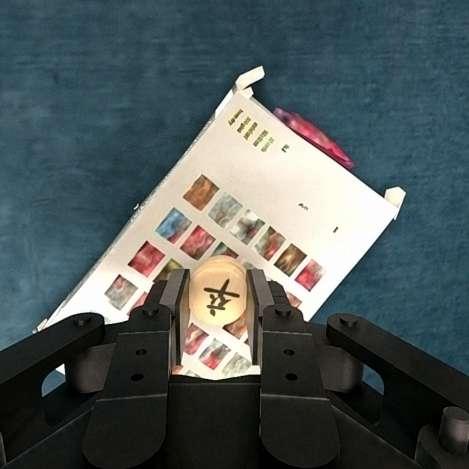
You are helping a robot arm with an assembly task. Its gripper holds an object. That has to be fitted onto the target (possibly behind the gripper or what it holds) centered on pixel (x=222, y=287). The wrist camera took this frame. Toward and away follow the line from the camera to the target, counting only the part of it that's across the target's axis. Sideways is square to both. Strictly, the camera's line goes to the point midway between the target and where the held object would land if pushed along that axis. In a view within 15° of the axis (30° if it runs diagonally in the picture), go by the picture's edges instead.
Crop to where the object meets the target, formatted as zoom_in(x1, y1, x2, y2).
zoom_in(160, 230, 290, 360)
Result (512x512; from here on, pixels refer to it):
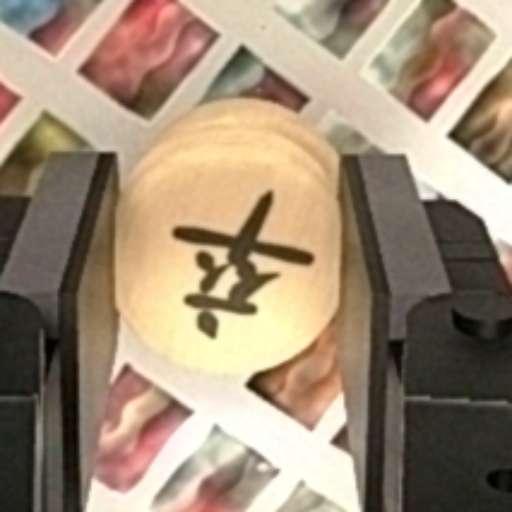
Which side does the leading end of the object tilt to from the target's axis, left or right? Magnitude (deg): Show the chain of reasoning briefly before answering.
Leading end at (228, 232)
10 mm back along its center line: (227, 264)
If it were straight, that would be at (241, 262)
The difference has a component of 13.0 px left
At about 9.78 px/mm, that's 13.0 / 9.78 = 1.3 mm
Its back end leans asin(1.3 / 10) = 7° that way, so its leading end points right
Answer: 7° right
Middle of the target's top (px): (247, 226)
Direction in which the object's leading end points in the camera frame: [-0.03, -0.18, 0.98]
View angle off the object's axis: 19°
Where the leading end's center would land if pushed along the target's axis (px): (226, 227)
